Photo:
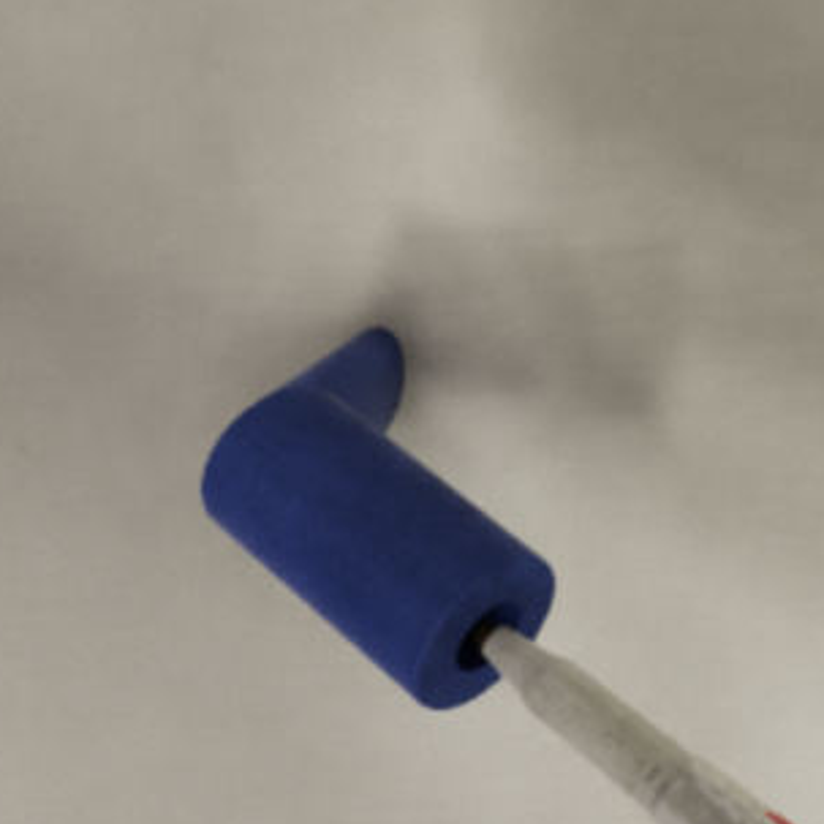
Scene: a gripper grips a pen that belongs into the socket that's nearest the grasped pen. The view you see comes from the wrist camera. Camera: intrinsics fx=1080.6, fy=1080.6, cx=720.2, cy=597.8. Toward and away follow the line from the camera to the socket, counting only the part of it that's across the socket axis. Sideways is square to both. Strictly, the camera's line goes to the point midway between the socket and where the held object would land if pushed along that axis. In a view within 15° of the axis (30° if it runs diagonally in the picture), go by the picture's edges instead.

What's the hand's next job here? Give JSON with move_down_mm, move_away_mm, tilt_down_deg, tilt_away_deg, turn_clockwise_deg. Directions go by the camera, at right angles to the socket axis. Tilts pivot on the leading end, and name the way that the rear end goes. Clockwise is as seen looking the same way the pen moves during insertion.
{"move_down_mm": -0.1, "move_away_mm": 5.6, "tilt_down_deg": 1, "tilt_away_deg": -5, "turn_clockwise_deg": 0}
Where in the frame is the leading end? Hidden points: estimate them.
(479, 628)
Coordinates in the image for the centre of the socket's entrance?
(489, 636)
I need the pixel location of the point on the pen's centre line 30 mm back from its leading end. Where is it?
(666, 779)
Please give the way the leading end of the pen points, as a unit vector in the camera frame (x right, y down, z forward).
[-0.78, -0.58, 0.22]
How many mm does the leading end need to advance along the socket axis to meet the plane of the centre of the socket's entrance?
1.0 mm
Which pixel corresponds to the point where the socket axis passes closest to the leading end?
(494, 640)
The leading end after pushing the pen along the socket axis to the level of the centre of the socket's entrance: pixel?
(474, 623)
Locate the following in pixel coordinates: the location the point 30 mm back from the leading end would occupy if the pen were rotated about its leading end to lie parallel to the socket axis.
(660, 778)
